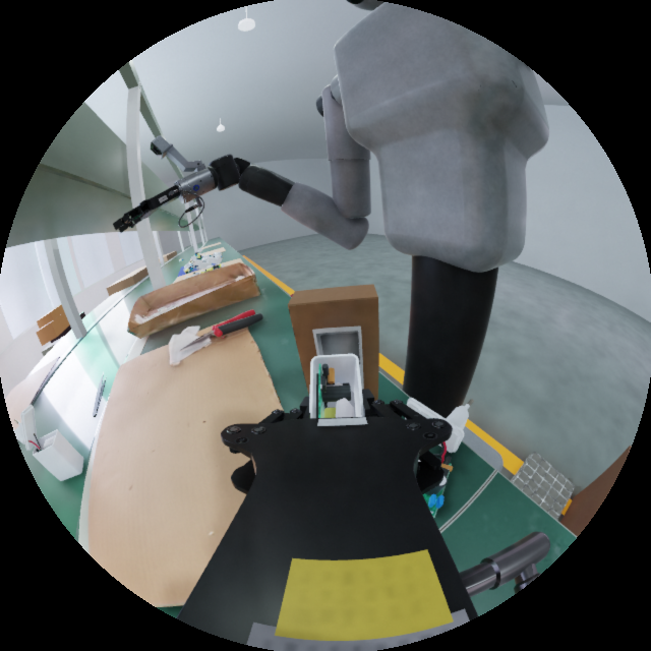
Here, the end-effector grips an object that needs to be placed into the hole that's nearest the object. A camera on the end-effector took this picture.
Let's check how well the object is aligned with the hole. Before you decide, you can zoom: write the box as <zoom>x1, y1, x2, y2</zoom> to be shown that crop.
<zoom>250, 290, 410, 450</zoom>
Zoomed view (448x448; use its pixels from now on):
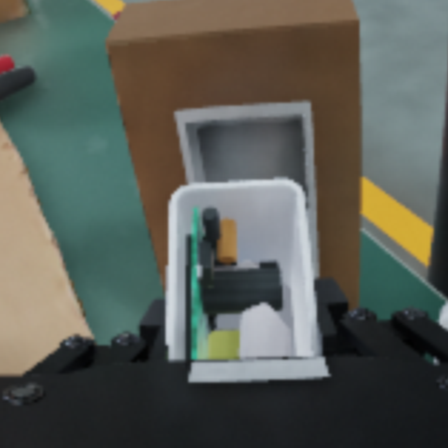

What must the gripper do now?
Tilt the object's back end 5° to the left and 20° toward the viewer, pivoting on its leading end. Roll it 3° anticlockwise, as seen from its back end. Move the object 2.7 mm to the right. Then push it straight in.

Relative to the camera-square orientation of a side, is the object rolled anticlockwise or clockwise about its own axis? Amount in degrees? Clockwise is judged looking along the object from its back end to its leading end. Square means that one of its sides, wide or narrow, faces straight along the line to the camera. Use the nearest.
anticlockwise, 2°
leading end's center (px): (241, 238)
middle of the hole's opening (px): (253, 203)
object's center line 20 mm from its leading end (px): (244, 309)
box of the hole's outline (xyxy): [184, 113, 311, 276]
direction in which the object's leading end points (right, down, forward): [-0.01, -0.76, 0.65]
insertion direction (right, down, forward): [0.08, -0.49, 0.87]
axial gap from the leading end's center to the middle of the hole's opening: 15.3 mm
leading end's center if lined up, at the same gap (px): (252, 240)
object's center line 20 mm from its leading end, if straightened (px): (238, 294)
